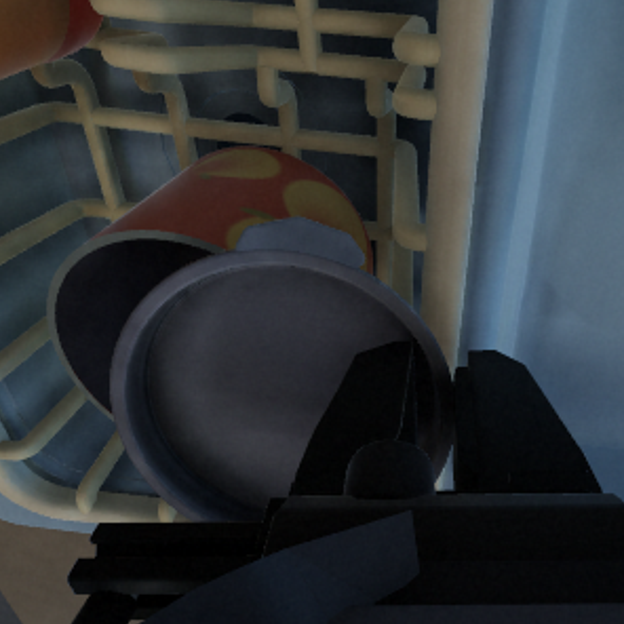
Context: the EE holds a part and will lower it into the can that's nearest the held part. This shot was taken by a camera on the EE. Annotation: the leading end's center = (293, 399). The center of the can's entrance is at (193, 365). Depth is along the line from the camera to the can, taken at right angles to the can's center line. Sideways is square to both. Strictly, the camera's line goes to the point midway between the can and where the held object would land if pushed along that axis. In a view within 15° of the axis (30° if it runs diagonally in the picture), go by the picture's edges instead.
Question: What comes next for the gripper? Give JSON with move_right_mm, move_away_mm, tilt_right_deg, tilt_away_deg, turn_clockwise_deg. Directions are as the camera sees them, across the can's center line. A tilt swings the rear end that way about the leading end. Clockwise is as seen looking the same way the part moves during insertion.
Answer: {"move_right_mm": -21.4, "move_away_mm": 14.7, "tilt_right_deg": 0, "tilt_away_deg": 15, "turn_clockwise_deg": 0}

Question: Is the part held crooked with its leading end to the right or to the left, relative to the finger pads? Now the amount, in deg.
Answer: 2° left
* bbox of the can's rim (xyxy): [56, 237, 325, 461]
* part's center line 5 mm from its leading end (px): (289, 410)
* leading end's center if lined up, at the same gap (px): (173, 392)
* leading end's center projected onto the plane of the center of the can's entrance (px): (306, 370)
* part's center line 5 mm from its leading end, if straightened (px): (286, 415)
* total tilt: 15°
